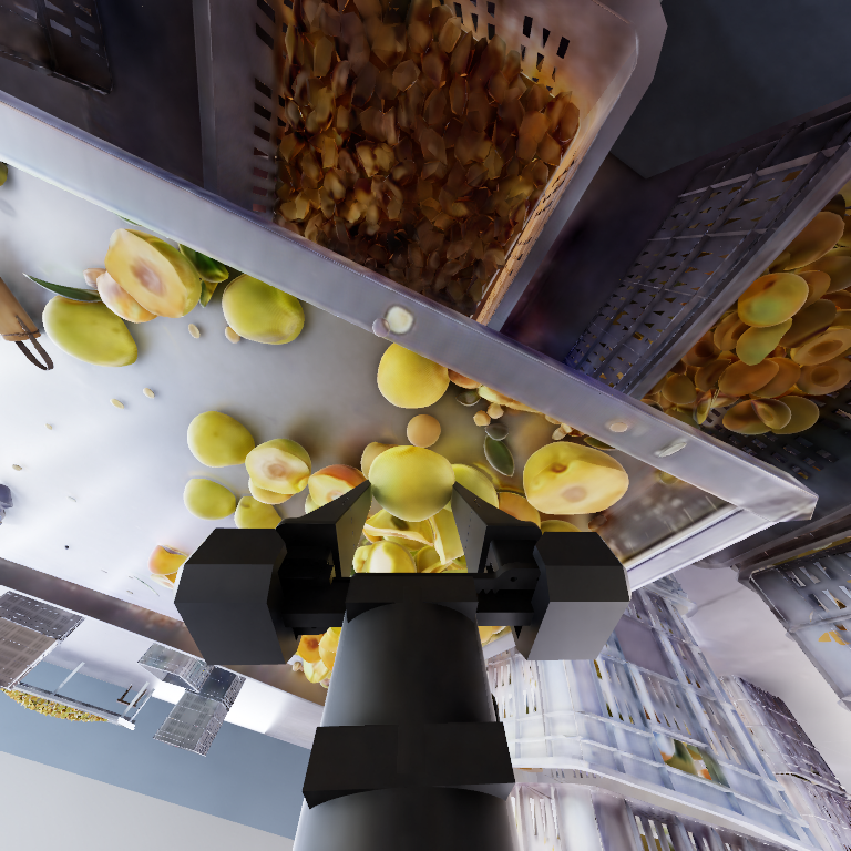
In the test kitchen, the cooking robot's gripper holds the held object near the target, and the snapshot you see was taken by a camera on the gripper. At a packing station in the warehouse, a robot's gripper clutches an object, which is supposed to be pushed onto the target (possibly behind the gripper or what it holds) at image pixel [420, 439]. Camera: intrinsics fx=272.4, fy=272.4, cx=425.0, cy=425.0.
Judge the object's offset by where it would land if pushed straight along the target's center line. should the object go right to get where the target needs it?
no
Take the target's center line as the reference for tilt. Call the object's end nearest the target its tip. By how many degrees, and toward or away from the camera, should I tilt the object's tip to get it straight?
10 degrees, toward the camera.
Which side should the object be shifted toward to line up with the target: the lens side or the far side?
the lens side
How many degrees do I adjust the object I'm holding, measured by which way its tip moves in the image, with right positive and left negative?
10°
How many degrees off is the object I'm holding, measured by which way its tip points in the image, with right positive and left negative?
-10°
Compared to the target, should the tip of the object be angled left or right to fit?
Right.
